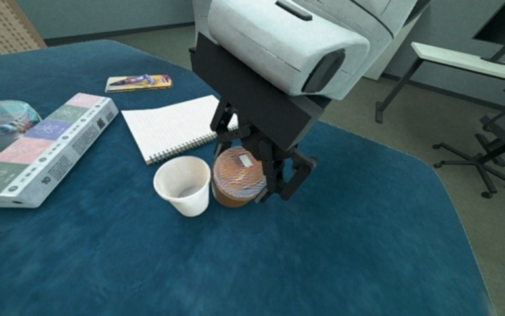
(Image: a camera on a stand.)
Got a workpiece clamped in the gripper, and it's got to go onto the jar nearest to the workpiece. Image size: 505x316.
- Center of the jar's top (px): (234, 168)
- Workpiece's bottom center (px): (241, 173)
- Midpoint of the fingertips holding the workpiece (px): (237, 179)
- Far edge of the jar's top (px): (236, 152)
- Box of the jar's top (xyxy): [211, 152, 257, 188]
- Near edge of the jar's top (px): (232, 189)
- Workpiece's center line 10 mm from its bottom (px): (242, 170)
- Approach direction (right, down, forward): [-0.11, 0.66, 0.74]
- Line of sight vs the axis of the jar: 38°
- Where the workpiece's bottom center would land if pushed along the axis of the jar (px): (241, 177)
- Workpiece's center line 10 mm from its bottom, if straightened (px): (242, 169)
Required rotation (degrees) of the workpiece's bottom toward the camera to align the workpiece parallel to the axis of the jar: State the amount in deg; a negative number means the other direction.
12
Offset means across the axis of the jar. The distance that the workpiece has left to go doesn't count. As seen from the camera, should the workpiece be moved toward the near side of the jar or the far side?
far
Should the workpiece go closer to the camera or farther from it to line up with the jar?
Farther
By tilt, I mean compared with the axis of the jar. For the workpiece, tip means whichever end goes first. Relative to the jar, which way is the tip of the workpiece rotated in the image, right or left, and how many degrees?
Left, 3 degrees
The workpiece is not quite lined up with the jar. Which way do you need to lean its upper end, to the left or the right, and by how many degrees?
To the left, 3°
